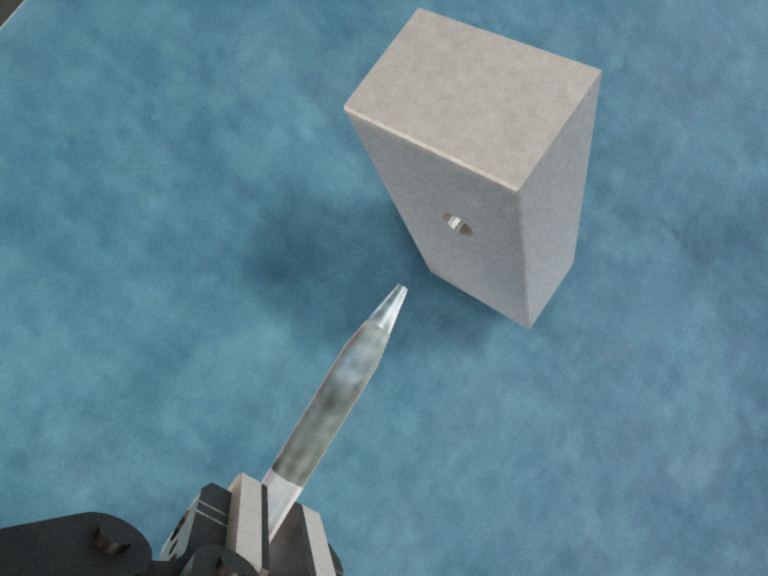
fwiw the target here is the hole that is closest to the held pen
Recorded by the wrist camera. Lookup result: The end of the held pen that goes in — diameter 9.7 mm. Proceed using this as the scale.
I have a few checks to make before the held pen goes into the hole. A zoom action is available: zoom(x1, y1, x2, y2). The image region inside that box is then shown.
zoom(290, 150, 560, 420)
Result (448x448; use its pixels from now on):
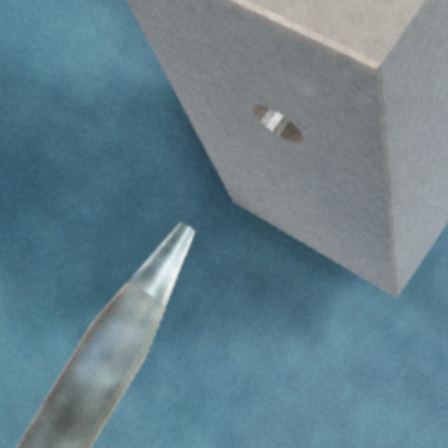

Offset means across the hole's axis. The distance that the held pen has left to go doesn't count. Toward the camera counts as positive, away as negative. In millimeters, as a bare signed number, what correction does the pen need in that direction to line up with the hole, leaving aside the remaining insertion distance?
-8.5

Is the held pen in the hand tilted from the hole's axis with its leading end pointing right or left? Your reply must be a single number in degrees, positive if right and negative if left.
-4

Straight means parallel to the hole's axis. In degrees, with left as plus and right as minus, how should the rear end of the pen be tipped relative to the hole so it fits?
+4°

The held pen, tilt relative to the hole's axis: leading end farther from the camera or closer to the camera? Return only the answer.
farther

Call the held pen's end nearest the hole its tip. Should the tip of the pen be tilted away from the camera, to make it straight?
No
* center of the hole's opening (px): (278, 124)
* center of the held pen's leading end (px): (187, 227)
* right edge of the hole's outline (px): (304, 142)
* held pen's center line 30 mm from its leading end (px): (85, 395)
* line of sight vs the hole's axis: 73°
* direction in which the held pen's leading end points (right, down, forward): [0.51, -0.84, 0.19]
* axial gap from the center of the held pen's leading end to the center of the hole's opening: 24.6 mm
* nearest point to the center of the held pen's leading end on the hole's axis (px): (194, 242)
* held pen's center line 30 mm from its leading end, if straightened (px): (74, 387)
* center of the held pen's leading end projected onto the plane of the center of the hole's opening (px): (275, 103)
